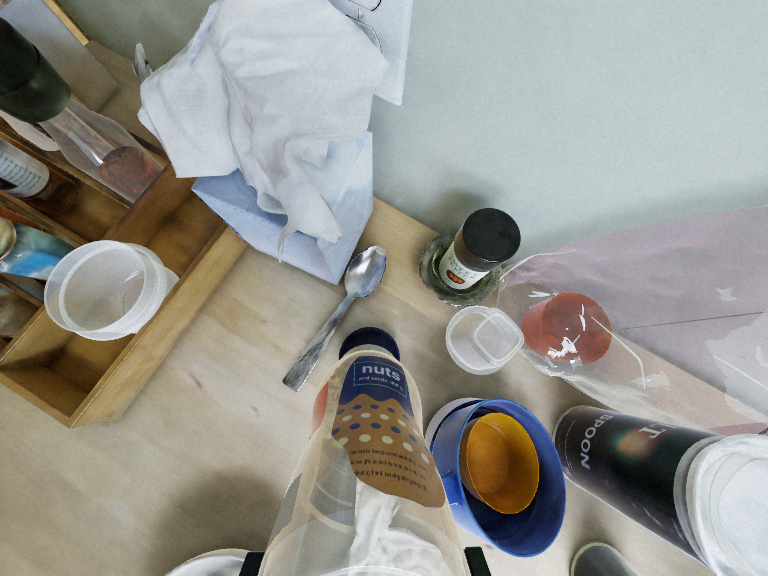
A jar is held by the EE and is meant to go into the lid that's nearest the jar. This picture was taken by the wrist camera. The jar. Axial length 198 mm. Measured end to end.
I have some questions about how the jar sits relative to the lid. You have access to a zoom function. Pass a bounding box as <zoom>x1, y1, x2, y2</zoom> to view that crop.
<zoom>170, 126, 620, 576</zoom>
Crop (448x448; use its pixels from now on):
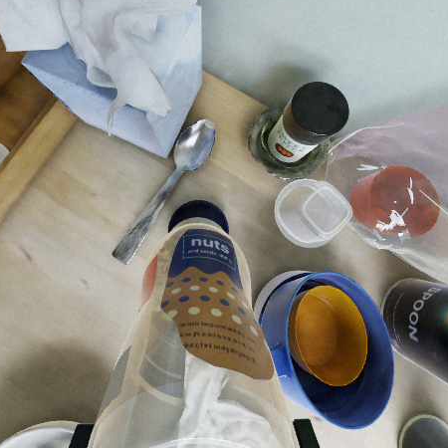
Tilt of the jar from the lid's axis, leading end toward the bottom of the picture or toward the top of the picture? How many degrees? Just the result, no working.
up, 22 degrees
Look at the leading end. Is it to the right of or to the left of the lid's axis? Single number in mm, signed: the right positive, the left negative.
-0.7
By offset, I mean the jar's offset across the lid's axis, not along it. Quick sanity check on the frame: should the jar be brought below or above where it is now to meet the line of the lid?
Above
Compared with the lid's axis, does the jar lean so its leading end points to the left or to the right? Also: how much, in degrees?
0 degrees
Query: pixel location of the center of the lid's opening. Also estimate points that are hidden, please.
(198, 230)
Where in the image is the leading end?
(197, 246)
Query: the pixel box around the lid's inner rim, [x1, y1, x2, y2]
[169, 201, 227, 260]
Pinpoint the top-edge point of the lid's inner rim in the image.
(198, 201)
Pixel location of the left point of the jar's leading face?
(166, 246)
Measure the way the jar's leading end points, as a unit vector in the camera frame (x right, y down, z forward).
[-0.04, -0.15, 0.99]
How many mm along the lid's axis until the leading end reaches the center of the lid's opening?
Hard to tell from nearly end-on: about 7 to 41 mm. A side view would help.
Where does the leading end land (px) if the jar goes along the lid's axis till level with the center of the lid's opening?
(197, 245)
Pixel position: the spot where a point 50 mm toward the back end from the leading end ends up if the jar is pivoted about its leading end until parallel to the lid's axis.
(196, 249)
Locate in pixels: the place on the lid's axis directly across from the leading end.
(198, 230)
